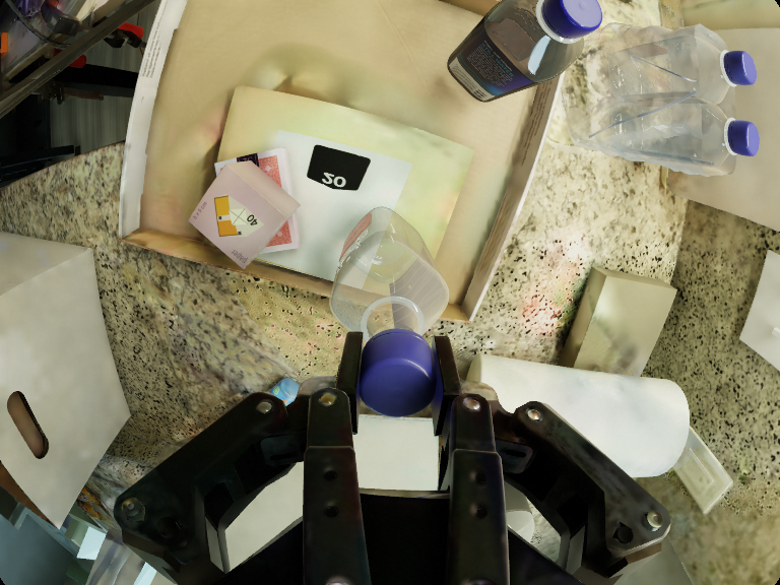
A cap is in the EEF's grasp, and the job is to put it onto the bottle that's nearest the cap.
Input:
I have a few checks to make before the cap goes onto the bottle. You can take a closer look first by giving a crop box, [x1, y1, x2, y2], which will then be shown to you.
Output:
[320, 250, 480, 410]
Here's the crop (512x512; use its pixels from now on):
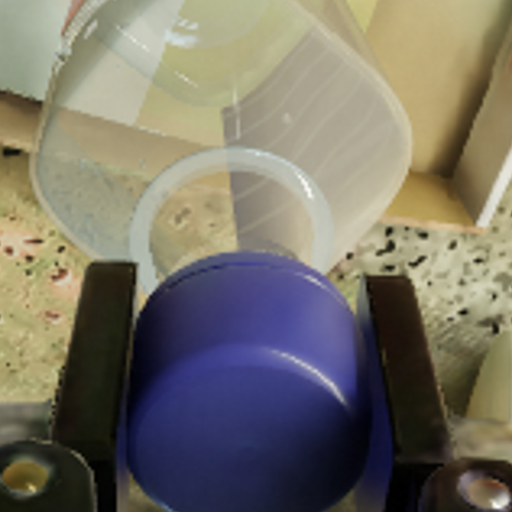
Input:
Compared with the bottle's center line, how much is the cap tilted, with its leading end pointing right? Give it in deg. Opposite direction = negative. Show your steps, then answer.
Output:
Leading end at (246, 343)
20 mm back along its center line: (247, 443)
If it were straight, that would be at (258, 443)
The difference has a component of 11.1 px left
At about 8.81 px/mm, that's 11.1 / 8.81 = 1.3 mm
Its tail end leans asin(1.3 / 20) = 4° that way, so its leading end points right
=> 4
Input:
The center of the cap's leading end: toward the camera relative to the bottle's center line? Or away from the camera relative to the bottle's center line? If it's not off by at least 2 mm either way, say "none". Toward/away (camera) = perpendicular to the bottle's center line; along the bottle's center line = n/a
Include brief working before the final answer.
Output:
Leading end at (246, 343), bottle at (238, 304)
Gap along the axis ≈ 17.4 mm
Pushed straight on, it lands at (237, 273)
Its miss has a component of 30.9 px toward the camera
Scale that way ≈ 5.82 px/mm
Offset = 30.9 / 5.82 = 5.3 mm
=> toward
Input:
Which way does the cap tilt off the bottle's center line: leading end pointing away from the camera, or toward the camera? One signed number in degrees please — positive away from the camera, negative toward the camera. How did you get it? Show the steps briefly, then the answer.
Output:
Leading end at (246, 343)
20 mm back along its center line: (247, 443)
If it were straight, that would be at (258, 443)
The difference has a component of 1.2 px toward the camera
At about 6.56 px/mm, that's 1.2 / 6.56 = 0.2 mm
Its tail end leans asin(0.2 / 20) = 1° that way, so its leading end points away from the camera
=> 1
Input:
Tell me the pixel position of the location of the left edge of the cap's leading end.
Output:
(134, 352)
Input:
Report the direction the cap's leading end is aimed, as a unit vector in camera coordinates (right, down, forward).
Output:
[0.01, -0.41, 0.91]
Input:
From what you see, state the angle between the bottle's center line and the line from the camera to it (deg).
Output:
33
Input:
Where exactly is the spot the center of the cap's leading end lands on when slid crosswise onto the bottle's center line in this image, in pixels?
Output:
(247, 376)
